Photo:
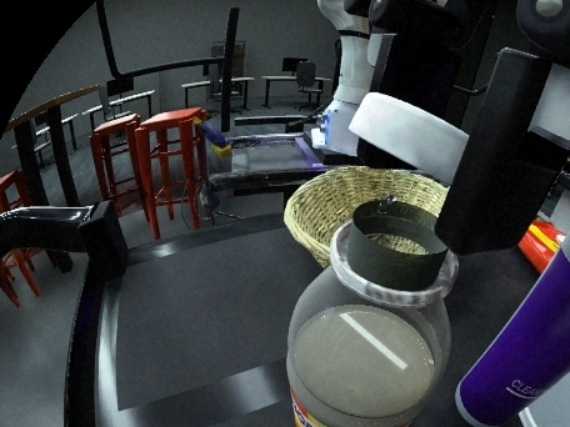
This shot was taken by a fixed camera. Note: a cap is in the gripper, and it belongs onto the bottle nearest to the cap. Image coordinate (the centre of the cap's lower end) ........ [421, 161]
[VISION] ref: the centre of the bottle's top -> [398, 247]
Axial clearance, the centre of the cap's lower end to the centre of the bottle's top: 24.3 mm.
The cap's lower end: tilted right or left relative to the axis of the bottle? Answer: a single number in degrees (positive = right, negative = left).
-12

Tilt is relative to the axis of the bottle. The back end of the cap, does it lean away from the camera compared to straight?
Yes

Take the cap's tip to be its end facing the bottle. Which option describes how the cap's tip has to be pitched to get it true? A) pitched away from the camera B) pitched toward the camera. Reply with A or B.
A
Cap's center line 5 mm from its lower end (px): [431, 142]
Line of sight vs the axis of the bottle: 57°
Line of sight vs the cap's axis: 86°
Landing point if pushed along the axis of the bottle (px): [395, 247]
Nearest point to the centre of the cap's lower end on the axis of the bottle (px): [424, 162]
